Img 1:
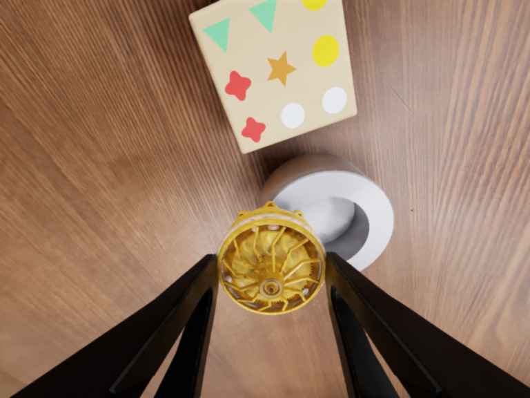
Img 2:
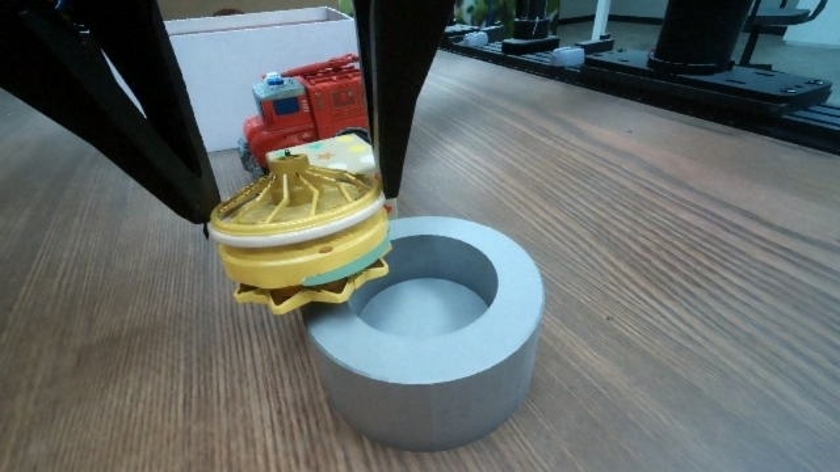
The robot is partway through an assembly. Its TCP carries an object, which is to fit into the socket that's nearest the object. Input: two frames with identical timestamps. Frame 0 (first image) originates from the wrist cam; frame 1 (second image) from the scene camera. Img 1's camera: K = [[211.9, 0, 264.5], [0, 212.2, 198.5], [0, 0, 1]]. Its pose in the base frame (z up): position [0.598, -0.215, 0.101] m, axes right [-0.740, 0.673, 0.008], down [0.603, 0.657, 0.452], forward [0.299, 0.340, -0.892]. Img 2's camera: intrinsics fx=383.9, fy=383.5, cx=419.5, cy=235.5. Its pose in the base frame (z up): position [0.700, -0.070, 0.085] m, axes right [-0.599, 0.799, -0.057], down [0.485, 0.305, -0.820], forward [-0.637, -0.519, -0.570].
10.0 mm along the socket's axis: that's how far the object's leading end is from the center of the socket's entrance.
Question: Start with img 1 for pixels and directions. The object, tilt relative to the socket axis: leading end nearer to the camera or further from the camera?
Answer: Further
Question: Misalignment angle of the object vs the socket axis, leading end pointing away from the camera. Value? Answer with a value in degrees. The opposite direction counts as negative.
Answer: 11
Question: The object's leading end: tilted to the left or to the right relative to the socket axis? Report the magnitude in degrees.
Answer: 1° left
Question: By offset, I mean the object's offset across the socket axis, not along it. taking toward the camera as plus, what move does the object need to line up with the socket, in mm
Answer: -10.2 mm
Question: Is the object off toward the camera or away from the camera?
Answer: toward the camera
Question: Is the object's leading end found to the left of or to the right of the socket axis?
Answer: Left
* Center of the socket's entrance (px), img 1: (325, 235)
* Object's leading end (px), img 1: (270, 244)
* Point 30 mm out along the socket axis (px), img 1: (341, 273)
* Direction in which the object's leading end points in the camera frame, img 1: [0.01, -0.28, 0.96]
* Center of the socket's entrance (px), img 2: (421, 277)
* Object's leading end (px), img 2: (316, 268)
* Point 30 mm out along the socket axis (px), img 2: (415, 201)
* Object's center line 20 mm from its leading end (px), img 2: (301, 210)
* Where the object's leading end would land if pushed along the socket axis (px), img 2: (323, 291)
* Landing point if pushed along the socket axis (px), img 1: (269, 233)
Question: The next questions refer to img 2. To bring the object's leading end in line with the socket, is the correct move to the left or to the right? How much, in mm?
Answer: 33.3 mm right
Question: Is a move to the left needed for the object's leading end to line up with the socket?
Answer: No
